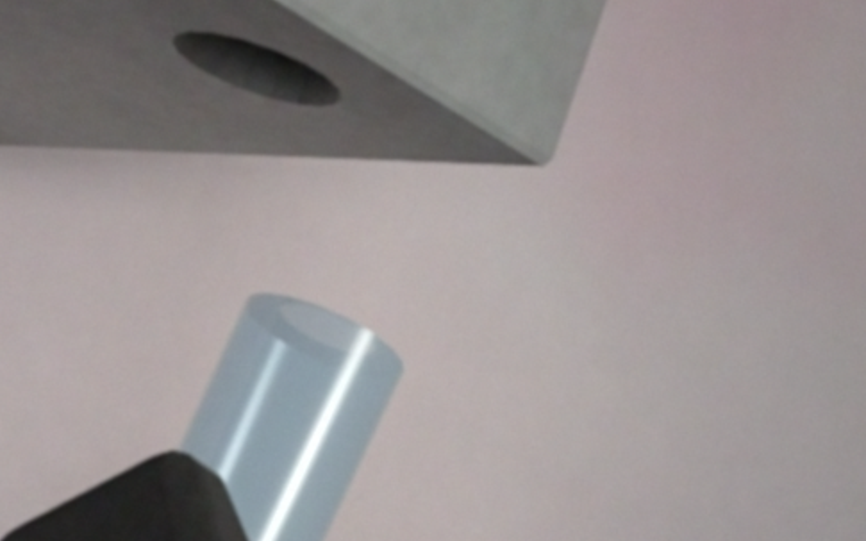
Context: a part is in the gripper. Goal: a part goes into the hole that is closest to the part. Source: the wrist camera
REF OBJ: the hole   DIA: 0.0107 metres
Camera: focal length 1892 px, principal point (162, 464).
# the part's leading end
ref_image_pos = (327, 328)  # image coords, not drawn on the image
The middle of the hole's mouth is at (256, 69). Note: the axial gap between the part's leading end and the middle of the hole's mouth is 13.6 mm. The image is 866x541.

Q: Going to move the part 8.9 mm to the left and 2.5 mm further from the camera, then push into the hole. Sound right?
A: No. Swing the part's tail end 6° to the right and 8° further from the camera, pivoting on its leading end. Then make that move, and slide it straight in.
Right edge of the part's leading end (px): (406, 365)
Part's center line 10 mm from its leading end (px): (256, 483)
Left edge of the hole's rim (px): (171, 40)
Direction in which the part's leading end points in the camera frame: [0.42, -0.89, 0.20]
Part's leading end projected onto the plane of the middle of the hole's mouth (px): (403, 107)
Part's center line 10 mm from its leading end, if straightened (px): (270, 492)
